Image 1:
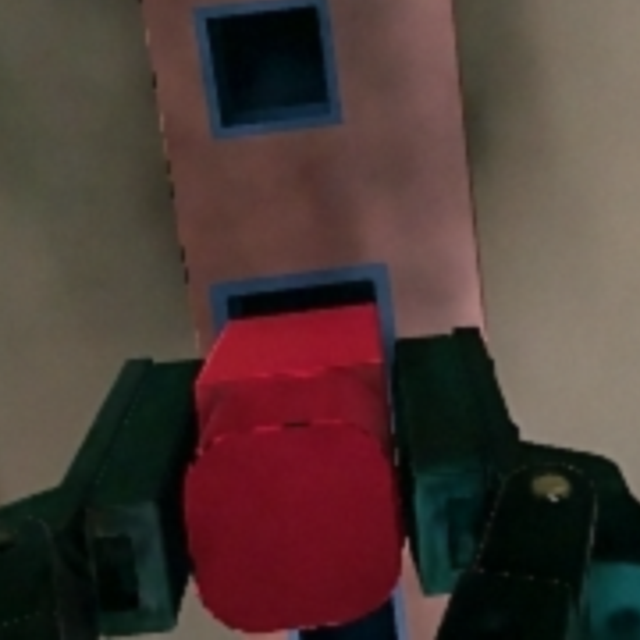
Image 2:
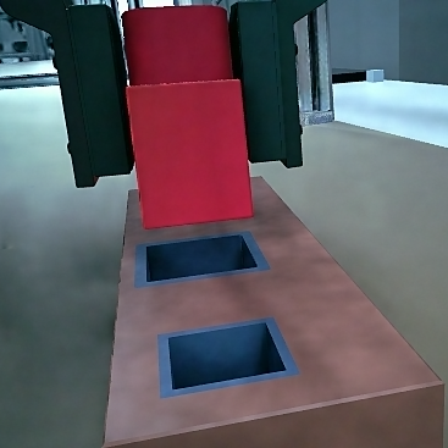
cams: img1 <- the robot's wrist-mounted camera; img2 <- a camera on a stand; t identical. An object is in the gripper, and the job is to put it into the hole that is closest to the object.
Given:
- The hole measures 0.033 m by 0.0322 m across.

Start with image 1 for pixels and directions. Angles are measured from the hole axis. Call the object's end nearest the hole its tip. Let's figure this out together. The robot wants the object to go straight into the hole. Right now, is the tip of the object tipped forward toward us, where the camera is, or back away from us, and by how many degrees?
Back away from us, 8 degrees.
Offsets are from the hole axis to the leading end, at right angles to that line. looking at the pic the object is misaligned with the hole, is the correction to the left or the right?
to the left
